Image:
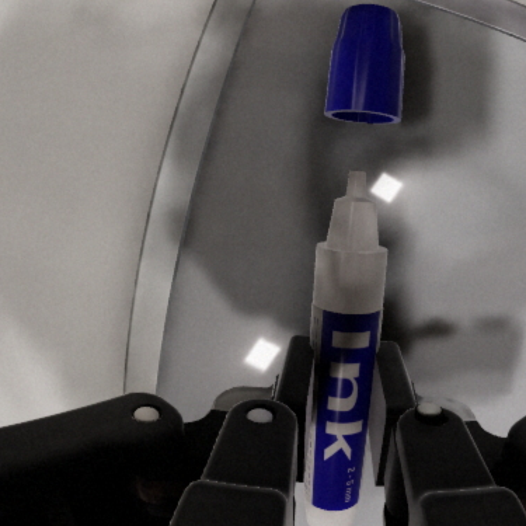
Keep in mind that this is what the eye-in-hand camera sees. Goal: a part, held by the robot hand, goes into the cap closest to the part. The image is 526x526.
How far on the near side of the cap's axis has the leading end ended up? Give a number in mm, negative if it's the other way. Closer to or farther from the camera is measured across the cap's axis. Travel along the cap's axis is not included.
-2.3
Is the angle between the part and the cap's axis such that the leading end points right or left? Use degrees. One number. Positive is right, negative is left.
-1
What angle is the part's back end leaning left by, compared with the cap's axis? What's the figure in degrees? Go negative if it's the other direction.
-1
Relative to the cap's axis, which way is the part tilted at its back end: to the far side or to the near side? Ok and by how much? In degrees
1 deg to the near side
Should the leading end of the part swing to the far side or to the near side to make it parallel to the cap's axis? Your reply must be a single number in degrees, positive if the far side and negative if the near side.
-1
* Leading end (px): (357, 171)
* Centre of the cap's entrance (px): (362, 117)
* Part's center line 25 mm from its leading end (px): (349, 272)
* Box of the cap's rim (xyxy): [331, 111, 393, 123]
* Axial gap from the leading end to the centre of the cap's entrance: 12.9 mm
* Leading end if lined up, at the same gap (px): (358, 171)
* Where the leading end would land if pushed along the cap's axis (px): (362, 119)
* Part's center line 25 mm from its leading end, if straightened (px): (348, 272)
